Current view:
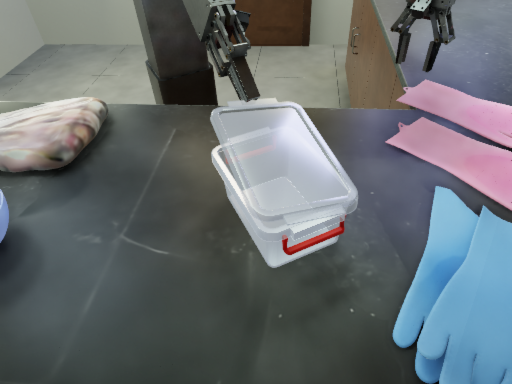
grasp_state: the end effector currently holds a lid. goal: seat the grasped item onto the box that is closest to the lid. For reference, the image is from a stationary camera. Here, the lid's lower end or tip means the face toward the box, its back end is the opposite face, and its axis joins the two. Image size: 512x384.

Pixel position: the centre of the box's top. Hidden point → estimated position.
(279, 171)
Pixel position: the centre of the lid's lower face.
(279, 154)
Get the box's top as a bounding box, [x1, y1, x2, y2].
[205, 120, 369, 244]
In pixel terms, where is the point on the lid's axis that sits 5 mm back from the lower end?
(280, 151)
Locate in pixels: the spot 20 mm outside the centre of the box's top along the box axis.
(279, 159)
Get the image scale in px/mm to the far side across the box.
0.5
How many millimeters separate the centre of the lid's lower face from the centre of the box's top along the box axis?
26.9 mm
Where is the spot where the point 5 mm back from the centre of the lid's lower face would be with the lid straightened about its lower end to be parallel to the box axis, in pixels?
(279, 151)
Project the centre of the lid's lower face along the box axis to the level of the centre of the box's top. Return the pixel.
(279, 170)
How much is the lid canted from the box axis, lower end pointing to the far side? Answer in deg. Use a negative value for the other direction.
5
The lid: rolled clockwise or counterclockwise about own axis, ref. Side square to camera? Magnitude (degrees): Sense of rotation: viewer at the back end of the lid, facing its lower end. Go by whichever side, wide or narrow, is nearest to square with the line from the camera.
Counterclockwise, 34 degrees
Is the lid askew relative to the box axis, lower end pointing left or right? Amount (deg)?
Left, 13 degrees
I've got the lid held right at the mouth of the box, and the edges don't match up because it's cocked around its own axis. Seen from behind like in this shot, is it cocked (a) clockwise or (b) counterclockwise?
a
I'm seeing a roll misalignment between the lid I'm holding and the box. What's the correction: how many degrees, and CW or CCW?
4° CCW
